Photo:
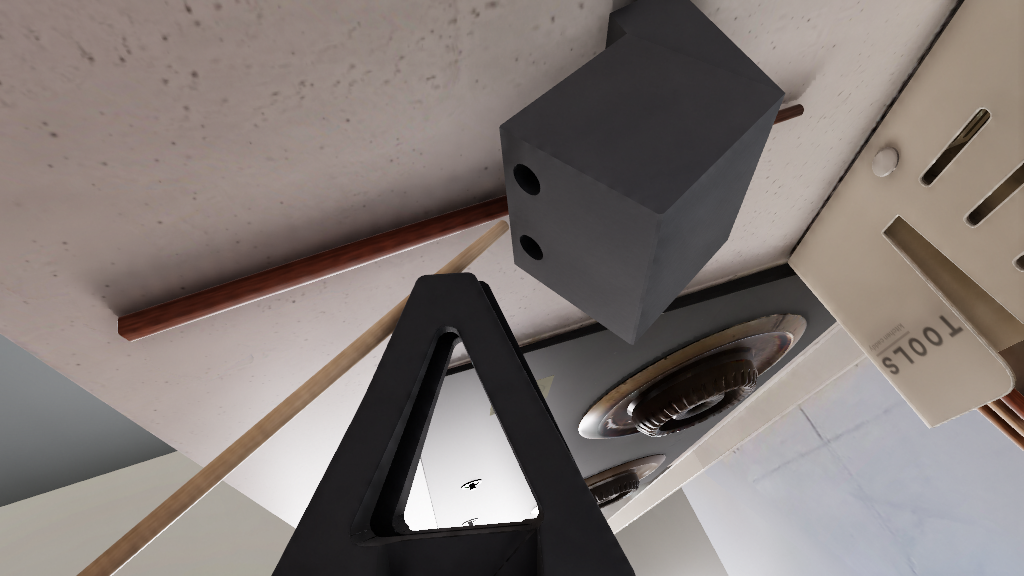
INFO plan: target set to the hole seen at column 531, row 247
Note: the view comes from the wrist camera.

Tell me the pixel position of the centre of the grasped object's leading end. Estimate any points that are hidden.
(506, 223)
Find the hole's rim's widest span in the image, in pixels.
31 px
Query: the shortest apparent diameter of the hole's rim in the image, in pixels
14 px
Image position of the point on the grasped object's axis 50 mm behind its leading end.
(359, 348)
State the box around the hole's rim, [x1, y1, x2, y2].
[519, 234, 542, 260]
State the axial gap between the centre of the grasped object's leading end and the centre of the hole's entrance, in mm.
4.6 mm
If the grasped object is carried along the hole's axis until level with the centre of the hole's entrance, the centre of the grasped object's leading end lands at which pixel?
(517, 214)
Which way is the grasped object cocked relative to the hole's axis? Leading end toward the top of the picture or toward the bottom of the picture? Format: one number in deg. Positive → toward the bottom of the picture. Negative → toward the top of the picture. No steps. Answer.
-0.3
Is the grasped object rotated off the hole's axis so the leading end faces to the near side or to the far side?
near side
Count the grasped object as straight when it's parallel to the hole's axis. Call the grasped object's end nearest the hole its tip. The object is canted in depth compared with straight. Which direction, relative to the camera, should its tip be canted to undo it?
Away from the camera
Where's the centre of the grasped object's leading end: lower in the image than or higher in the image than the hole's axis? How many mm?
higher, 9.6 mm
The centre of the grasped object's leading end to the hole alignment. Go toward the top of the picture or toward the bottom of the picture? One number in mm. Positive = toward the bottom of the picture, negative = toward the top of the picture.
9.6
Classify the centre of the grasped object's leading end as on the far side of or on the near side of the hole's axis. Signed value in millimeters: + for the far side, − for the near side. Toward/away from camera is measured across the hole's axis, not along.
-6.8
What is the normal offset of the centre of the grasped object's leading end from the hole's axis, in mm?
11.8 mm
